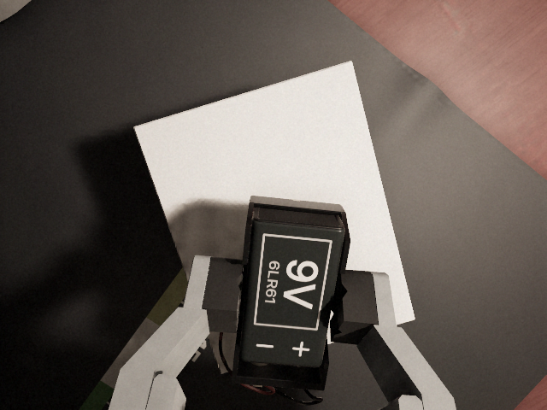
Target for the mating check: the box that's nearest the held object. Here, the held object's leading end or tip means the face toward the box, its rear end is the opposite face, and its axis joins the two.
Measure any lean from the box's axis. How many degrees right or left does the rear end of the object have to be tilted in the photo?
2° right.
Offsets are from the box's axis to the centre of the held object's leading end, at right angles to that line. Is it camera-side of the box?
No.
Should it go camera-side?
Yes.
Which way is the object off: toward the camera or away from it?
Away from the camera, 11.1 mm.
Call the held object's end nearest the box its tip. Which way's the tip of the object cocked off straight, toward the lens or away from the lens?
Toward
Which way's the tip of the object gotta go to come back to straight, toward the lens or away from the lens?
Away
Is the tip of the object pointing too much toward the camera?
Yes
